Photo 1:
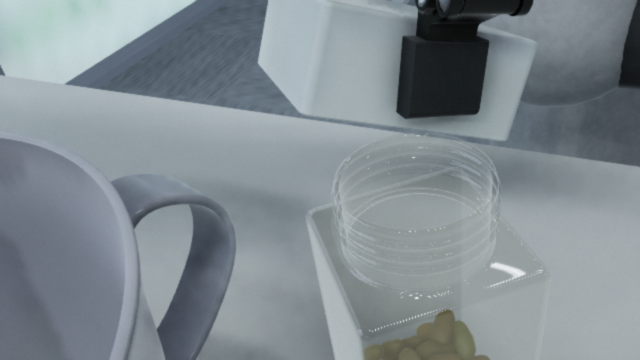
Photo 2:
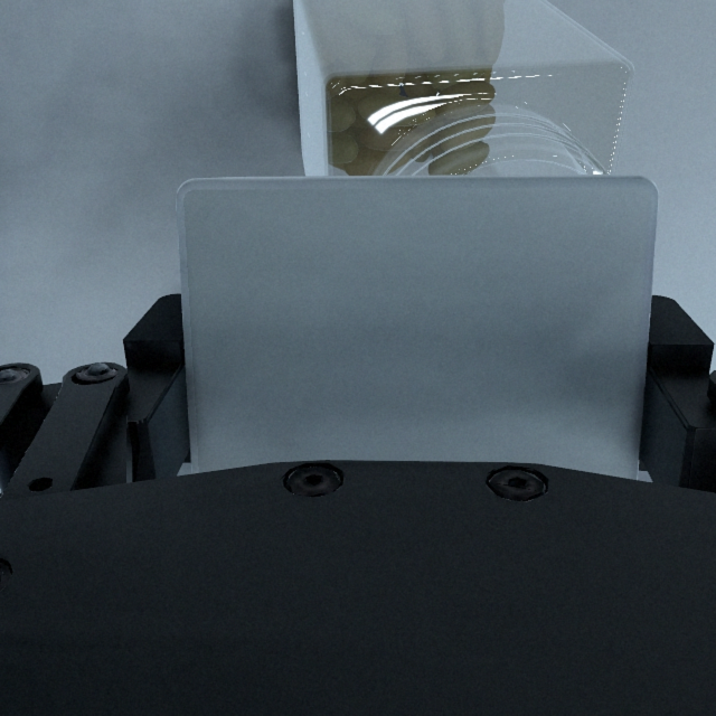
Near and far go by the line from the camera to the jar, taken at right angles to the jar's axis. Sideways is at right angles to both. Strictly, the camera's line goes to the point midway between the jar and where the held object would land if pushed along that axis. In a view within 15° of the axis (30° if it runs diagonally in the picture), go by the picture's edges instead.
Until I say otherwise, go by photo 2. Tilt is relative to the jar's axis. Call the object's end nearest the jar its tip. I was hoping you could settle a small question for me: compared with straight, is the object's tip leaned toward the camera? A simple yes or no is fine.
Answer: No

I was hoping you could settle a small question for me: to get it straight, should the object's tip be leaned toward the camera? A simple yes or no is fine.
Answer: Yes

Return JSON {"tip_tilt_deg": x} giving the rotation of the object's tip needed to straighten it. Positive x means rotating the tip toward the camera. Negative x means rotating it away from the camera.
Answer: {"tip_tilt_deg": 26}

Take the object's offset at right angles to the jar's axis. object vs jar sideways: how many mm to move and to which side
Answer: 19.1 mm, right
